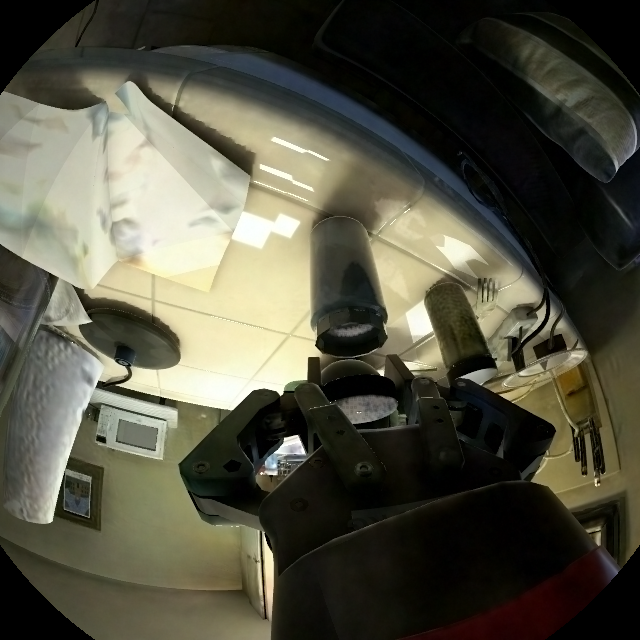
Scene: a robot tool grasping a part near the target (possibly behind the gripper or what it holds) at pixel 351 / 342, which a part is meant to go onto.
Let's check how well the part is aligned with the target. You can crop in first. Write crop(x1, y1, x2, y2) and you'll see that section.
crop(270, 280, 410, 420)
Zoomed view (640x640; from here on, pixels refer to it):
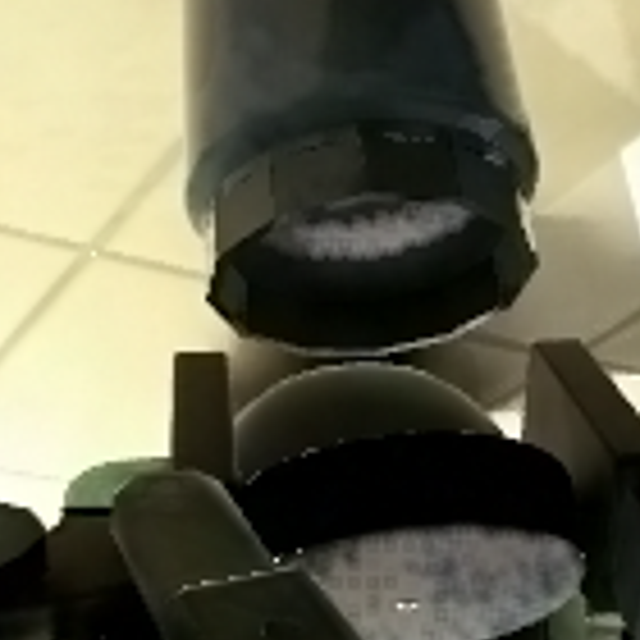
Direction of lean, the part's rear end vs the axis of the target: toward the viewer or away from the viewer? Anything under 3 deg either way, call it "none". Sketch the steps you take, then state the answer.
If it were straight, the part would be seen about 72° from end-on
It's seen about 66° from end-on
Its rear end leans 72 - 66 = 6° toward the viewer, so its leading end points away from the viewer
So: toward
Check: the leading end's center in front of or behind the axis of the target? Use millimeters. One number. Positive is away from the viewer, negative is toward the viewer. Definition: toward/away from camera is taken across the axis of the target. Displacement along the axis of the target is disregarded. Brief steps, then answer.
Leading end at (397, 512), target at (373, 284)
Gap along the axis ≈ 19.7 mm
Pushed straight on, it lands at (382, 371)
Its miss has a component of 87.1 px away from the viewer
Scale that way ≈ 3.58 px/mm
Offset = 87.1 / 3.58 = 24.3 mm
So: 24.3
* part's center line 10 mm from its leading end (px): (405, 586)
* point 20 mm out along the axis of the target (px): (391, 447)
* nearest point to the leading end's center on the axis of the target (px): (390, 444)
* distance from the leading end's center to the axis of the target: 24.3 mm
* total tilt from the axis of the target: 6 deg
